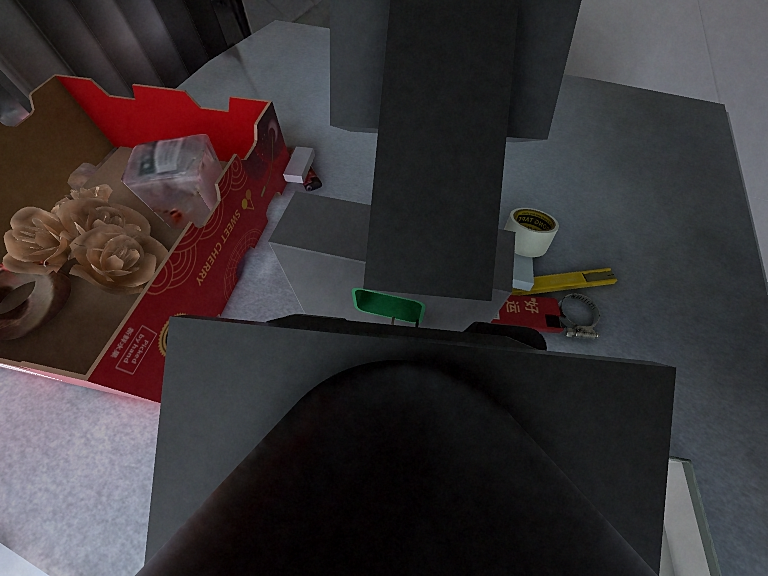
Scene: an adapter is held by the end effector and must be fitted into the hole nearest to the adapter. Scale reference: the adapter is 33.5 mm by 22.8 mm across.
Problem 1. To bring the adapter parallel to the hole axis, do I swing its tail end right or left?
left

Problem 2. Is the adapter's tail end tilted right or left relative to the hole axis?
right

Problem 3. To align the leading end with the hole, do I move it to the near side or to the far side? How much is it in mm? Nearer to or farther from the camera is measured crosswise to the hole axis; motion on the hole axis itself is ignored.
near side, 1.5 mm

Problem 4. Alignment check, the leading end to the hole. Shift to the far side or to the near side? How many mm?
near side, 1.5 mm

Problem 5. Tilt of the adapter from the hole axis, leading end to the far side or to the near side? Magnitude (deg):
near side, 6°
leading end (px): x=405, y=319
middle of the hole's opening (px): x=387, y=306
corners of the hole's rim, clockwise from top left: x=354, y=288, x=422, y=303, x=418, y=323, x=357, y=309
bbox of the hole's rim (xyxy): [354, 288, 422, 323]
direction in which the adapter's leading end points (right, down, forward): [0.13, -0.91, 0.40]
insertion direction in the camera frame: [0.24, -0.84, 0.48]
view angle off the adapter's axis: 71°
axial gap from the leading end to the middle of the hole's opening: 4.2 mm
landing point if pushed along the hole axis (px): x=407, y=312
